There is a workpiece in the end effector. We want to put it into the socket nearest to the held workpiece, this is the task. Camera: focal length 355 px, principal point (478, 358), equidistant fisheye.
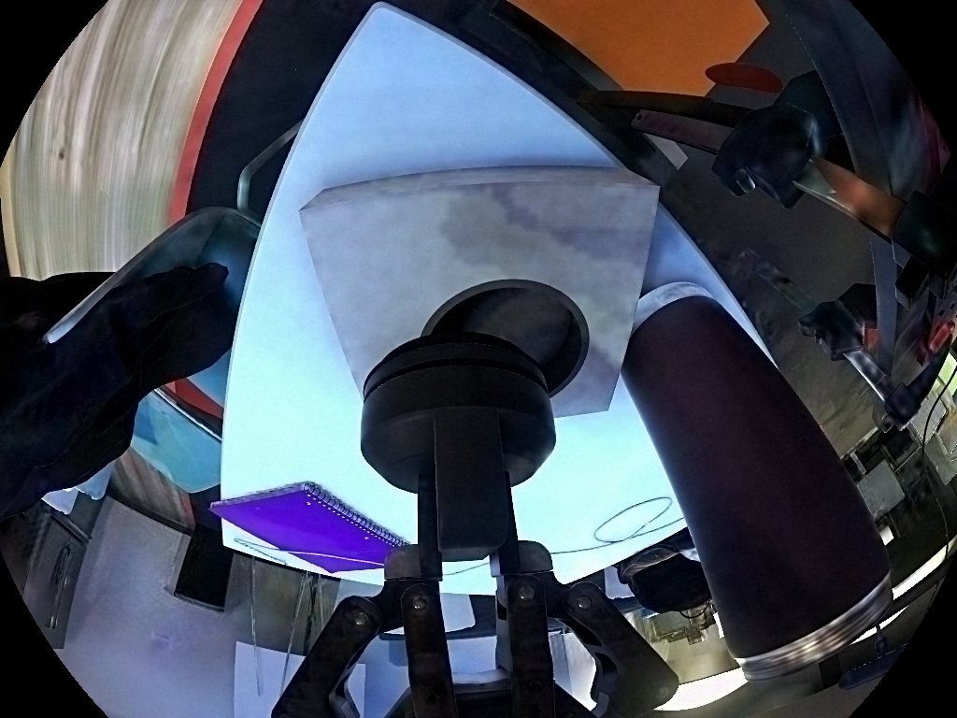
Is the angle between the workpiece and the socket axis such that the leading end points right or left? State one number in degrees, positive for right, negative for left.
1
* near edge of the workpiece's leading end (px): (440, 332)

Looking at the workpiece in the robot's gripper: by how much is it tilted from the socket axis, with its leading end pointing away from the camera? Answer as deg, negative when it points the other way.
-11

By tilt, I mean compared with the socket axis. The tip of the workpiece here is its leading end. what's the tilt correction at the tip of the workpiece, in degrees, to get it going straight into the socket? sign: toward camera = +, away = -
-11°

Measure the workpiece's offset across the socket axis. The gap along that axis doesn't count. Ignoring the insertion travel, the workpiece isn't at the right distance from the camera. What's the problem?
It's too close to the camera.

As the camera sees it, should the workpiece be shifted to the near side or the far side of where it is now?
the far side
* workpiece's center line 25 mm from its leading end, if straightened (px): (457, 431)
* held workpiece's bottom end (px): (455, 385)
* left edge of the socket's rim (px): (427, 367)
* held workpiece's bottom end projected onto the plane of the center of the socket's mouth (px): (453, 348)
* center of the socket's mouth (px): (505, 356)
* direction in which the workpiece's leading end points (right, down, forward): [-0.09, -0.79, 0.61]
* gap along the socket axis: 25.0 mm
